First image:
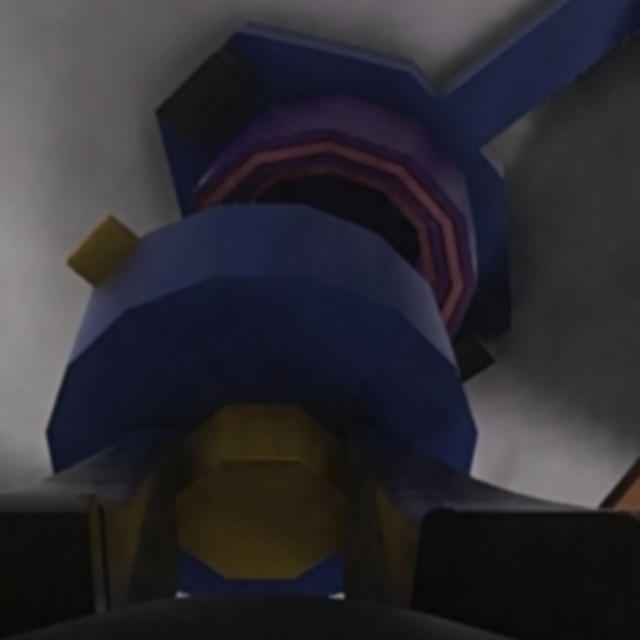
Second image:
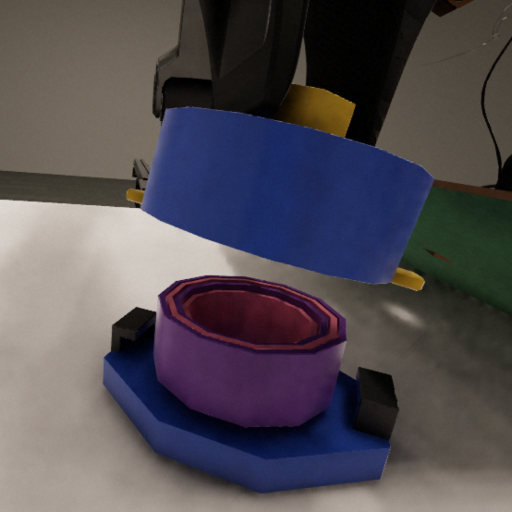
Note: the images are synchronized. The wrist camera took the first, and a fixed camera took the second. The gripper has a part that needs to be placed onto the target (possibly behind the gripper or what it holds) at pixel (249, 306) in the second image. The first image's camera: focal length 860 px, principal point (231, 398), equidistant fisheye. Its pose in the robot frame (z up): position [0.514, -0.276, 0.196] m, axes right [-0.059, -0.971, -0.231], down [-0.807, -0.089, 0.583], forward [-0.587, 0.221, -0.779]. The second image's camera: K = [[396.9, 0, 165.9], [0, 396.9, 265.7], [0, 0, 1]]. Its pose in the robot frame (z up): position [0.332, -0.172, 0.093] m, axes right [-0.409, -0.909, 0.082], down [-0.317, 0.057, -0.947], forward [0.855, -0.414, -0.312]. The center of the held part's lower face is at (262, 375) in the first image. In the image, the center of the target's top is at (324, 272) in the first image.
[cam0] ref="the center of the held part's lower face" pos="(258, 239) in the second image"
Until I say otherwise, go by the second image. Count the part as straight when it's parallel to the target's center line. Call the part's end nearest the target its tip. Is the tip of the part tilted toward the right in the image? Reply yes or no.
no

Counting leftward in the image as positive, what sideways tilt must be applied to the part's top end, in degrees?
9°

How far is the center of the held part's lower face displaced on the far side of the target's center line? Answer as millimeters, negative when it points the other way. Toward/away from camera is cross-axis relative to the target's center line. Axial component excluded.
-12

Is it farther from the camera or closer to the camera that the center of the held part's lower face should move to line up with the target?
Farther

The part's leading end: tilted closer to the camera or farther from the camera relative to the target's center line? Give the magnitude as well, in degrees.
Closer, 7 degrees

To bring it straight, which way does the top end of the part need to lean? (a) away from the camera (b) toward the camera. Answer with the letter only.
b

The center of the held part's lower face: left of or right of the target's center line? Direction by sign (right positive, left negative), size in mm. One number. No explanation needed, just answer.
-1

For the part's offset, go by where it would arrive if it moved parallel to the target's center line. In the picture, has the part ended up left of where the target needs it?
Yes
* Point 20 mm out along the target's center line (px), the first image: (308, 322)
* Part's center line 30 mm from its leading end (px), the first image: (261, 482)
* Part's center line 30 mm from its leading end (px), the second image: (292, 135)
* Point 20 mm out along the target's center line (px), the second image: (258, 249)
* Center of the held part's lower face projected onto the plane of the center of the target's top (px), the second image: (245, 320)
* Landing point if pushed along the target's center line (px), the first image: (287, 306)

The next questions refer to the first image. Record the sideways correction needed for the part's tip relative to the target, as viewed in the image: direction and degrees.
Right, 11°

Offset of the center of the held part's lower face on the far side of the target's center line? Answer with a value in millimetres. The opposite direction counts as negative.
11

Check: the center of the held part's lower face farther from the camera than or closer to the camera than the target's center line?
Farther
